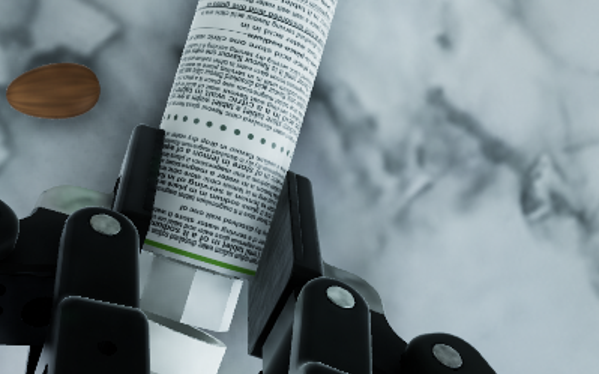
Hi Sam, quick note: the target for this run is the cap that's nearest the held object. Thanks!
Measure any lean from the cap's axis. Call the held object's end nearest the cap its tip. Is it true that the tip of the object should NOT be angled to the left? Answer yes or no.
no

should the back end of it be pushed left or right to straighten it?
right

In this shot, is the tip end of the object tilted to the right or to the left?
It's tilted to the right.

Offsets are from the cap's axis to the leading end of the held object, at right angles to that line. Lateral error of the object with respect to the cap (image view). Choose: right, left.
Right

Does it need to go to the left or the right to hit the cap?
left
